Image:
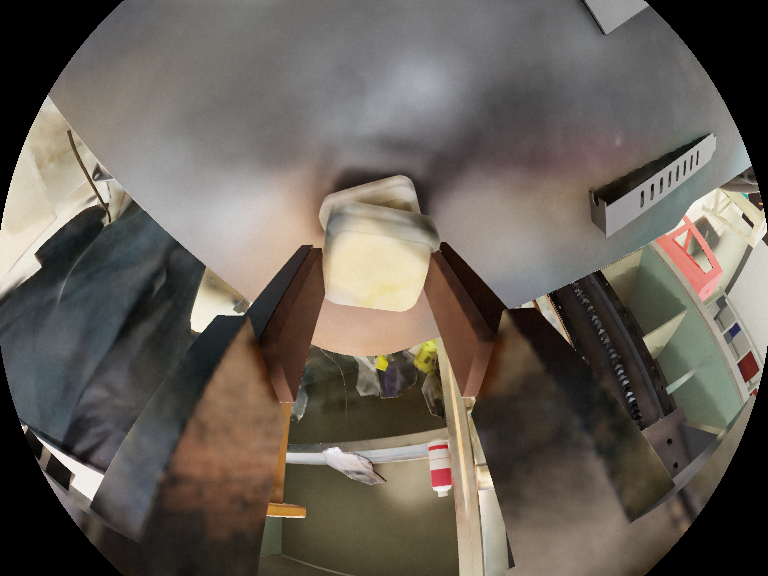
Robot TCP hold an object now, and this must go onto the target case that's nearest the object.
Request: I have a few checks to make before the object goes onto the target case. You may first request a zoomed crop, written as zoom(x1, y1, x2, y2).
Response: zoom(280, 110, 480, 310)
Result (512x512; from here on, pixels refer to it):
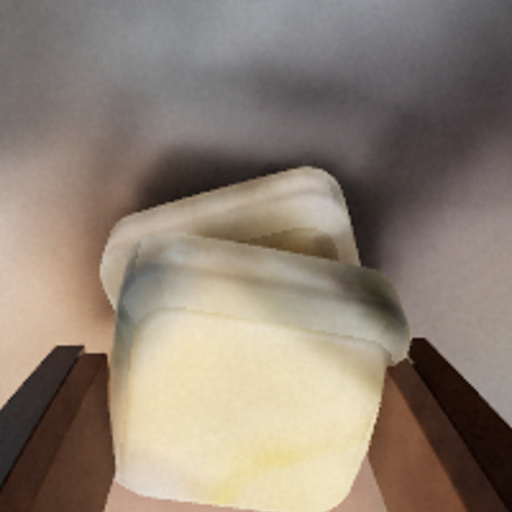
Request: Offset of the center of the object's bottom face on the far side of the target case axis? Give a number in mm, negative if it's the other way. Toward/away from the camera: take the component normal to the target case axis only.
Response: +0.6
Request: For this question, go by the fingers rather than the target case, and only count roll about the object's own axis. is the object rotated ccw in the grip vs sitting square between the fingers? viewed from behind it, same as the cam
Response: no
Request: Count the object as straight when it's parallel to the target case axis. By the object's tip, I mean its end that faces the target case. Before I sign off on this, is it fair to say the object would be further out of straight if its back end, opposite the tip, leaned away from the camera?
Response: No
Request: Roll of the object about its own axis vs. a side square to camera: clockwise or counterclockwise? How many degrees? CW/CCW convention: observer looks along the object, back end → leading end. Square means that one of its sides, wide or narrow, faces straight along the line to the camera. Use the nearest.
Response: 13° clockwise
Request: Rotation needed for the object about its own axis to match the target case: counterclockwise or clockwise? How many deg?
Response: 27° counterclockwise
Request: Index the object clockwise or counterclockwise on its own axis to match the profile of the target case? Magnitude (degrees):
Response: 27° counterclockwise
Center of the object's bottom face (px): (245, 358)
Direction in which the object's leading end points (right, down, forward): [-0.04, -0.69, 0.72]
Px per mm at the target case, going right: 7.5
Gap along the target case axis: 3.4 mm
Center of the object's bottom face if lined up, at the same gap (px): (247, 355)
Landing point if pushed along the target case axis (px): (245, 343)
